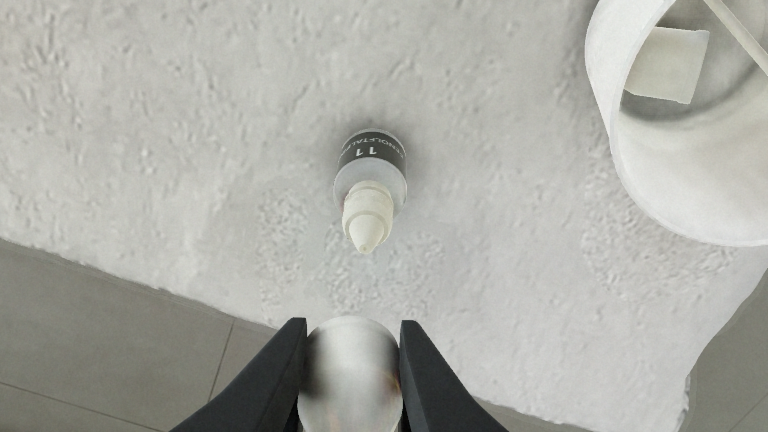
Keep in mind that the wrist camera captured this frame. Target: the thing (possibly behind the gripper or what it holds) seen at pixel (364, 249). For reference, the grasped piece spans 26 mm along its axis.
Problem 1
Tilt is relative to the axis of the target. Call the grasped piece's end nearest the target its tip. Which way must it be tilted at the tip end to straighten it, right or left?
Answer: right
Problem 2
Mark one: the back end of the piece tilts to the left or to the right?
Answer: right
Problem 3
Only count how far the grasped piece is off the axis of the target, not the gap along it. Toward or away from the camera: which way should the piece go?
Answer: Toward the camera
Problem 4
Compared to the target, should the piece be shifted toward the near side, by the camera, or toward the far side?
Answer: Toward the near side, 2.3 mm.
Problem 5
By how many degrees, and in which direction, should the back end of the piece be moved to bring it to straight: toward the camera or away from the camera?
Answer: 7°, away from the camera
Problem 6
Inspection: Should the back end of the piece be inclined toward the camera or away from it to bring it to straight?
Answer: The back end should be inclined 7° away from the camera.
